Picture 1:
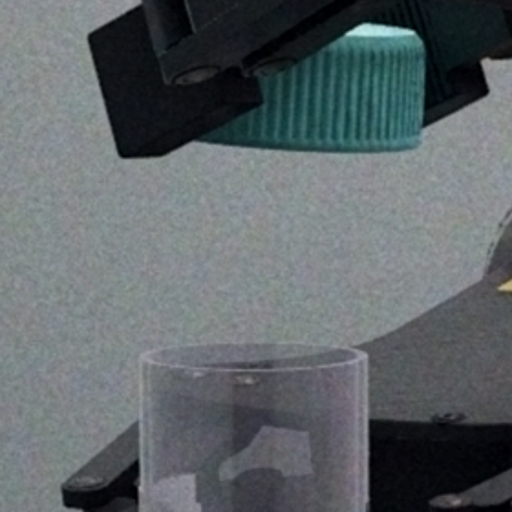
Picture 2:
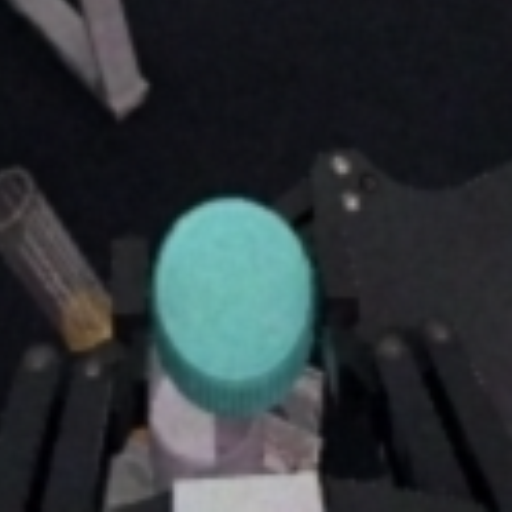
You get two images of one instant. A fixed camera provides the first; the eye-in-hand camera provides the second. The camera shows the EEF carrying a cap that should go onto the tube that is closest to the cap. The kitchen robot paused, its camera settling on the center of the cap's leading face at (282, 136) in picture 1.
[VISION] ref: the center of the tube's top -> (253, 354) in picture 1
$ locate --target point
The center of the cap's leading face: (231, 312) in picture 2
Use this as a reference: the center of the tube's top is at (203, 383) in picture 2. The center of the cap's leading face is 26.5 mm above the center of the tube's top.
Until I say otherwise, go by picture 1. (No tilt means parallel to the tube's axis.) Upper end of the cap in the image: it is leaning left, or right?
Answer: right
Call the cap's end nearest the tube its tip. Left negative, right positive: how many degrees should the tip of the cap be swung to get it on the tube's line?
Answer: 4°
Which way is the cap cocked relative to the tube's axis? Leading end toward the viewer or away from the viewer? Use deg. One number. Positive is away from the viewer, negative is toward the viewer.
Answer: 4
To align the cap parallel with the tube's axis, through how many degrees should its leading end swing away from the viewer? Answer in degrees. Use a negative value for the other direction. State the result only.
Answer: -4
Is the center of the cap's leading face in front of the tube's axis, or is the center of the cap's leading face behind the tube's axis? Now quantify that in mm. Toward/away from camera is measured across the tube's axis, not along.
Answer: 5 mm behind
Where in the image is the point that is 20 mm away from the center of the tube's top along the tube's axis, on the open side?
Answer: (252, 191)
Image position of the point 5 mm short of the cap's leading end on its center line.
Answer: (285, 96)
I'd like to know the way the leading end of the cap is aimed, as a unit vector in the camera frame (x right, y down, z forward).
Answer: [-0.06, 0.99, 0.15]
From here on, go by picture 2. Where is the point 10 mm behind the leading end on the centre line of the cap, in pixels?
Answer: (232, 291)
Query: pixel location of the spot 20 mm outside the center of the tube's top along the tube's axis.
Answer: (202, 336)
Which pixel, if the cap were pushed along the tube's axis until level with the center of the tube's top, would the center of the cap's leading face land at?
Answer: (232, 375)
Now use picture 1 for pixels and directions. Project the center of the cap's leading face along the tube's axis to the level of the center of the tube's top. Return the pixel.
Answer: (283, 349)
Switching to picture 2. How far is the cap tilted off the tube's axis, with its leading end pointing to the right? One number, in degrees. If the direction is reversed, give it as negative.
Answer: 0
